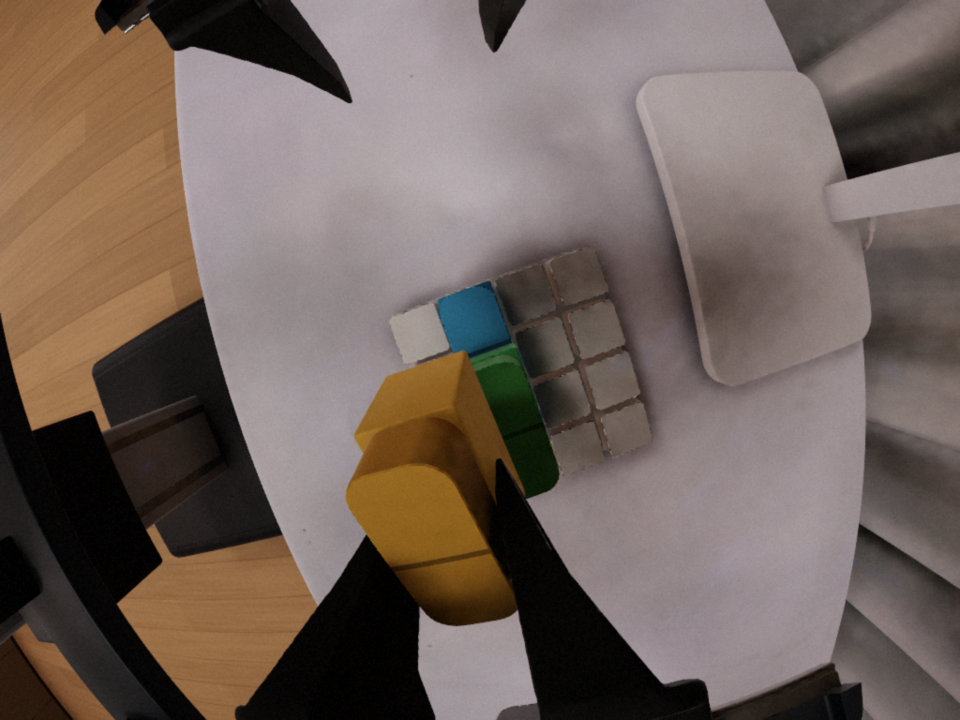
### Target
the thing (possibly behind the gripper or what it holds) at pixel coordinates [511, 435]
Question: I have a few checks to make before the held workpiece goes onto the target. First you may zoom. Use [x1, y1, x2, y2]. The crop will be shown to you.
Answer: [240, 260, 640, 660]
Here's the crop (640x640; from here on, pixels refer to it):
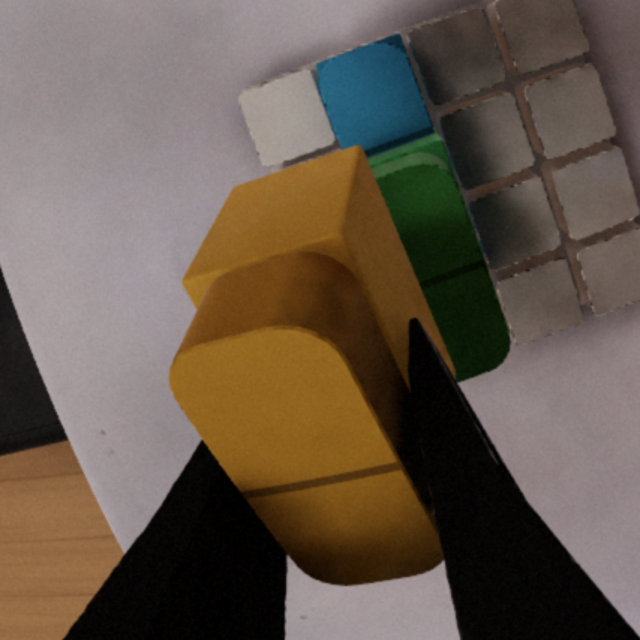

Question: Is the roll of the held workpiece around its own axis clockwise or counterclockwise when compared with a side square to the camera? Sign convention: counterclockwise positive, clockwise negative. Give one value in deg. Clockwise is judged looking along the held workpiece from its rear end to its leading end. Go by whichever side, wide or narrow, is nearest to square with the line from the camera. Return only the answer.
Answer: +30

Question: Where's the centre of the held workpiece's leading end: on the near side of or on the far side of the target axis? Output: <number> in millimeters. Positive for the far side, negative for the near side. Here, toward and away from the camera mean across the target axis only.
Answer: -6.4

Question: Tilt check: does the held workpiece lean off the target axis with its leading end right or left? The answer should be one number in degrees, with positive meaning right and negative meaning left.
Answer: +3

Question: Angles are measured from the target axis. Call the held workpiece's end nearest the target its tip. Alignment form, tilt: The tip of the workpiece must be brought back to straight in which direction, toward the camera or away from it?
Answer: The tip must be brought back 15° away from the camera.

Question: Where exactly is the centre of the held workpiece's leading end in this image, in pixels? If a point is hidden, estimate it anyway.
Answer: (349, 286)

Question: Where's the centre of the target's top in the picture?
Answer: (433, 280)

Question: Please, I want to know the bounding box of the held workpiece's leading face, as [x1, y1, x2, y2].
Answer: [231, 143, 456, 400]

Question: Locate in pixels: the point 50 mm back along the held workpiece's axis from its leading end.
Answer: (322, 449)

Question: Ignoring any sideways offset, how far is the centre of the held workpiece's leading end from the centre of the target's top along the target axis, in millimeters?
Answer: 22.7 mm

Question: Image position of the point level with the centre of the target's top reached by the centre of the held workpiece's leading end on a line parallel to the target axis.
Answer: (354, 258)
